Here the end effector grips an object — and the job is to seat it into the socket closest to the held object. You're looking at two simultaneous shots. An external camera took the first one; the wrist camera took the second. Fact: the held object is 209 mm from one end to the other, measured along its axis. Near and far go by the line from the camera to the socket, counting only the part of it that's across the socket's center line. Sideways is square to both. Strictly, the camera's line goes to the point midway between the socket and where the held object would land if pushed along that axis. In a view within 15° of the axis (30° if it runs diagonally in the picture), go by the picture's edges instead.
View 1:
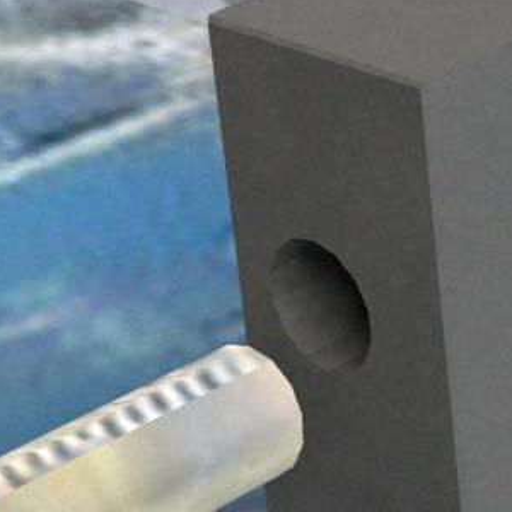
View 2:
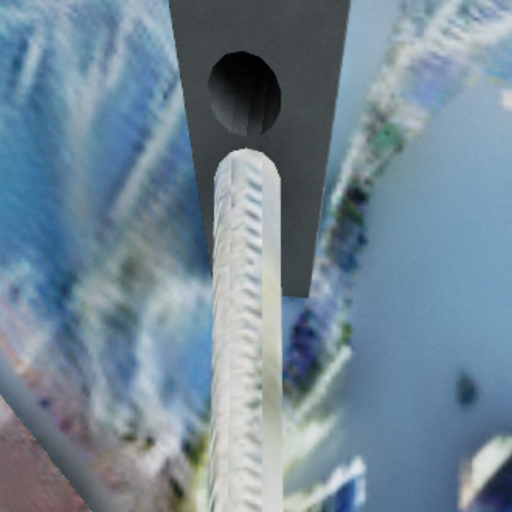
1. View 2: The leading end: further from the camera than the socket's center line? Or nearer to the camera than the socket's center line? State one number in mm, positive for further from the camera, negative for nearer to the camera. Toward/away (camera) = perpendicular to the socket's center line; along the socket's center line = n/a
7.5
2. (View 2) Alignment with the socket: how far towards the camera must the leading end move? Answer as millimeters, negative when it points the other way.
7.5
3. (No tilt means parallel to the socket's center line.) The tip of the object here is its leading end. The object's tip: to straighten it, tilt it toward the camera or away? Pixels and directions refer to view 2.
Toward, by 7°.
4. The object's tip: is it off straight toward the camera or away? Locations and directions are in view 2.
Away, by 7°.
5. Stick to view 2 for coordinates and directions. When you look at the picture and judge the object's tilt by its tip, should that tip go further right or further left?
The tip should go further right.
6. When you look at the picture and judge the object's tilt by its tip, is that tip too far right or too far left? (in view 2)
The tip is too far left.
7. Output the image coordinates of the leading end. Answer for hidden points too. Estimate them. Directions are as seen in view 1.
[253, 410]
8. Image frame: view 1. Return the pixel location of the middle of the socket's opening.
[319, 306]
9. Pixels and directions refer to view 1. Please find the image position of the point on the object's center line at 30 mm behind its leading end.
[94, 492]
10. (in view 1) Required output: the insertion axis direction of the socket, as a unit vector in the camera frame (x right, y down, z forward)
[0.74, -0.34, 0.58]
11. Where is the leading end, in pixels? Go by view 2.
[247, 184]
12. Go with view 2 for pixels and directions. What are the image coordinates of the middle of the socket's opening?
[244, 97]
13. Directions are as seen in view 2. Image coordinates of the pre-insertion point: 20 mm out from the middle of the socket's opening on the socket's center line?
[235, 172]
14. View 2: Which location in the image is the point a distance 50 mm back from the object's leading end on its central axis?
[246, 352]
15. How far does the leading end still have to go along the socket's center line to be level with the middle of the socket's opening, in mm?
15.3 mm
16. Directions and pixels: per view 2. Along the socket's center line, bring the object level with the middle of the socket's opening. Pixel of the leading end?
[253, 131]
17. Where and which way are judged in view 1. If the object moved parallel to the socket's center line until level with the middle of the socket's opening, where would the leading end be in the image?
[337, 364]
